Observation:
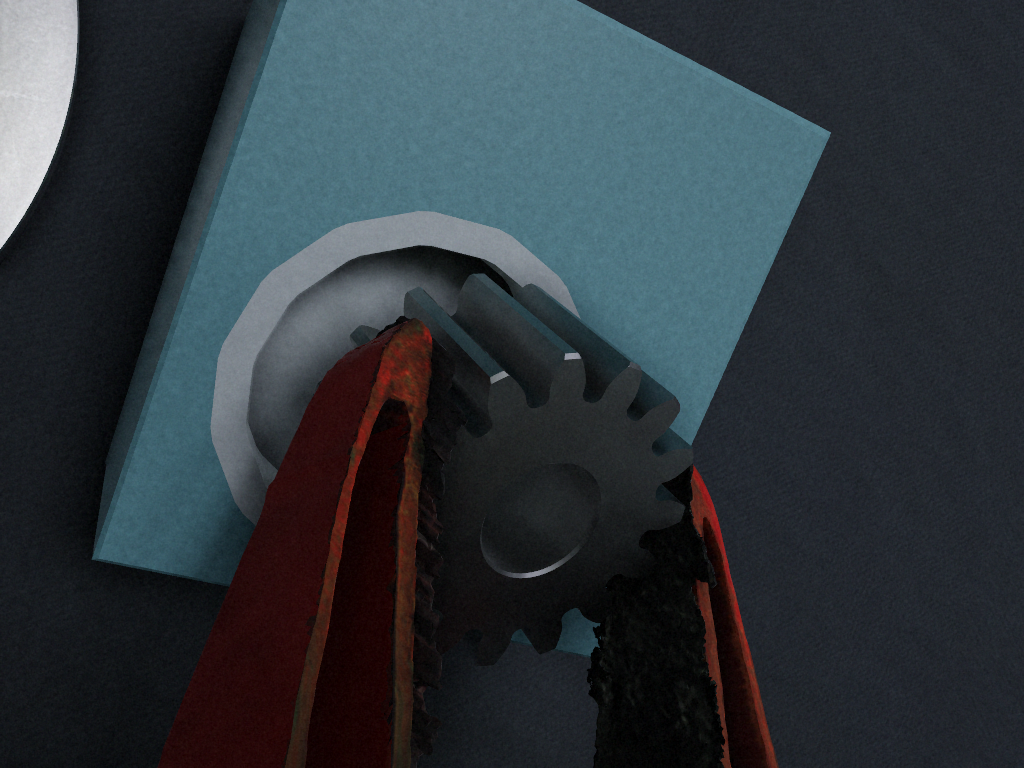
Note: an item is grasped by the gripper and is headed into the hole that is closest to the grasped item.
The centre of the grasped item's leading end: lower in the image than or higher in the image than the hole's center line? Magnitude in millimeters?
0.7 mm lower
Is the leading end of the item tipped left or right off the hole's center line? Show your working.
Leading end at [457, 419]
20 mm back along its center line: [522, 497]
If it were straight, that would be at [502, 476]
The difference has a component of 21.1 px right
At about 8.05 px/mm, that's 21.1 / 8.05 = 2.6 mm
Its tail end leans asin(2.6 / 20) = 7° that way, so its leading end points left
Answer: Left
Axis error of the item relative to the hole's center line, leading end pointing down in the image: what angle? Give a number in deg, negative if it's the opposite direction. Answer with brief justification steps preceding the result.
Leading end at [457, 419]
20 mm back along its center line: [522, 497]
If it were straight, that would be at [502, 476]
The difference has a component of 25.7 px down in the image
At about 7.69 px/mm, that's 25.7 / 7.69 = 3.3 mm
Its tail end leans asin(3.3 / 20) = 9° that way, so its leading end points up in the image
Answer: -9
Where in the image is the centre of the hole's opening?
[415, 408]
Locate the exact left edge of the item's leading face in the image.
[303, 449]
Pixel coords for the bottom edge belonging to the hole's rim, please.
[419, 554]
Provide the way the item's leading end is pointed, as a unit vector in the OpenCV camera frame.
[-0.44, -0.44, 0.79]
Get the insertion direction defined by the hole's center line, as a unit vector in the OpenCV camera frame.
[-0.32, -0.30, 0.90]
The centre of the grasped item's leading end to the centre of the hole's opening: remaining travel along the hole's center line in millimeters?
4.6 mm
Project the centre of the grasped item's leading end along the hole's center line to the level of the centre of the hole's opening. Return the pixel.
[448, 409]
